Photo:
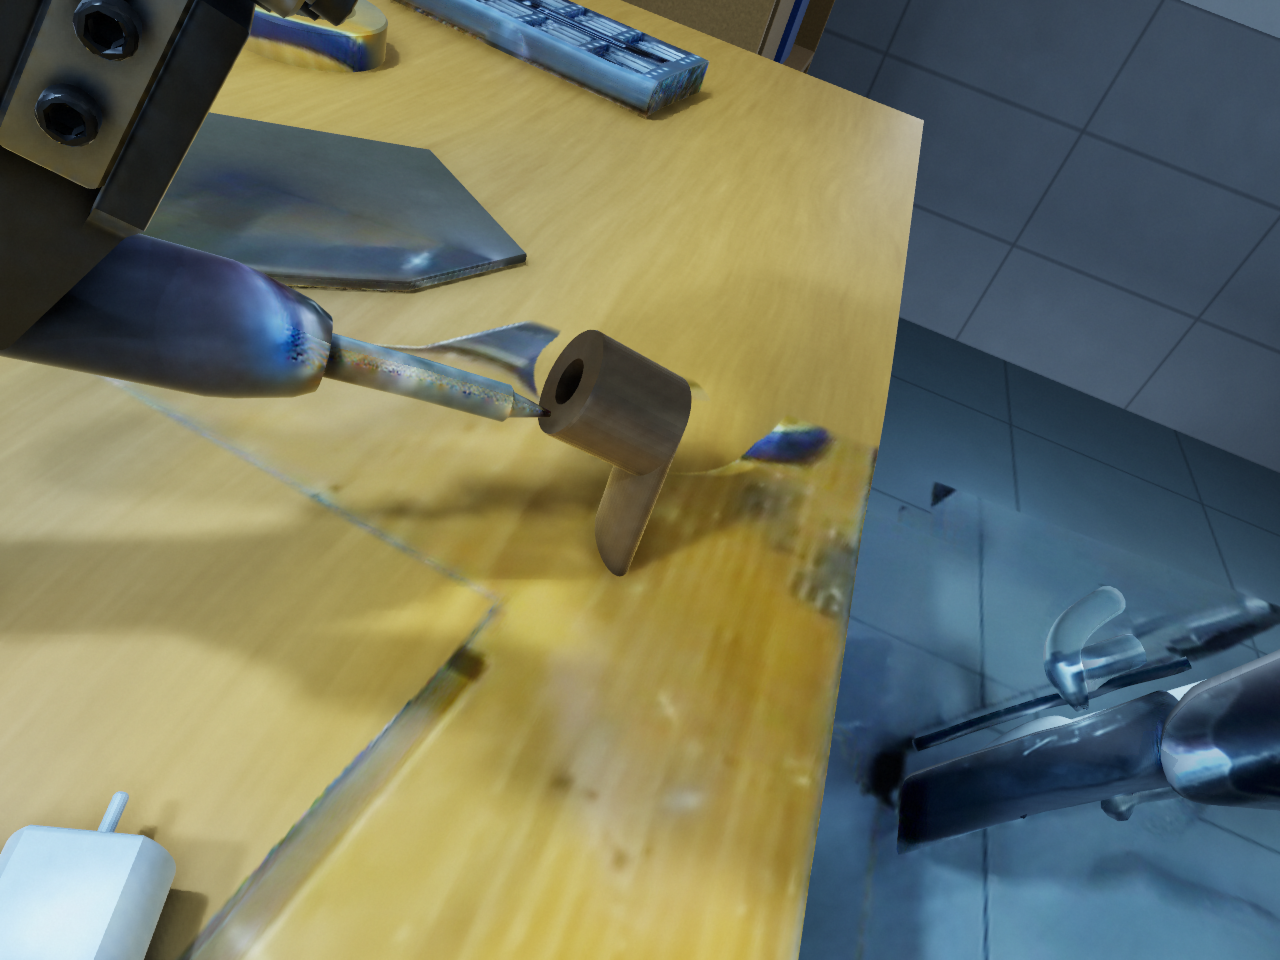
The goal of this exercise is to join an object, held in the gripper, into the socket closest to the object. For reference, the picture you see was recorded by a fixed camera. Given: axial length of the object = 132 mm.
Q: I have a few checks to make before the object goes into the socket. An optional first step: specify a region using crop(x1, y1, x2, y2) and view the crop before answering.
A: crop(410, 300, 630, 520)
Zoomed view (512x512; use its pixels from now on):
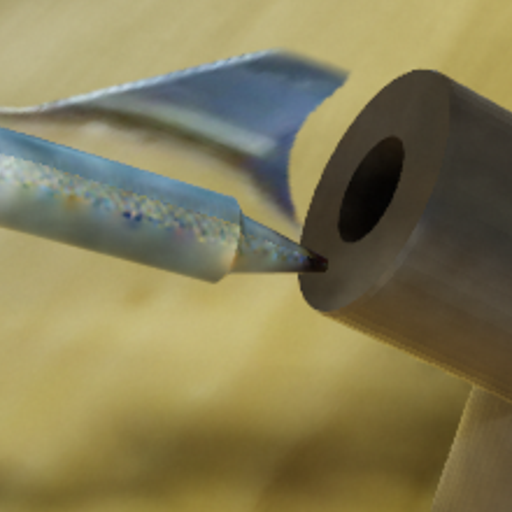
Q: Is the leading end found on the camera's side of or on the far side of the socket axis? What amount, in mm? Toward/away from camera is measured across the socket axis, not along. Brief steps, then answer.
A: Leading end at (328,266), socket at (370,189)
Gap along the axis ≈ 2.4 mm
Pushed straight in, it lands at (354,278)
Its miss has a component of 23.9 px towards the camera
Scale that way ≈ 5.17 px/mm
Offset = 23.9 / 5.17 = 4.6 mm
Final answer: Camera's side, 4.6 mm
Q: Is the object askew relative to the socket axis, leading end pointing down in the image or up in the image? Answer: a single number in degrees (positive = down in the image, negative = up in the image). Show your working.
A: Leading end at (328,266)
20 mm back along its center line: (81,210)
If it were straight, that would be at (99,157)
The difference has a component of 55.4 px down in the image
At about 13.7 px/mm, that's 55.4 / 13.7 = 4.0 mm
Its back end leans asin(4.0 / 20) = 12° that way, so its leading end points up in the image
Final answer: -12
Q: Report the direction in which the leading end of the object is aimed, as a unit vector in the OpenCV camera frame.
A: [0.85, 0.17, 0.50]
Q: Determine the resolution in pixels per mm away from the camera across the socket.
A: 5.1
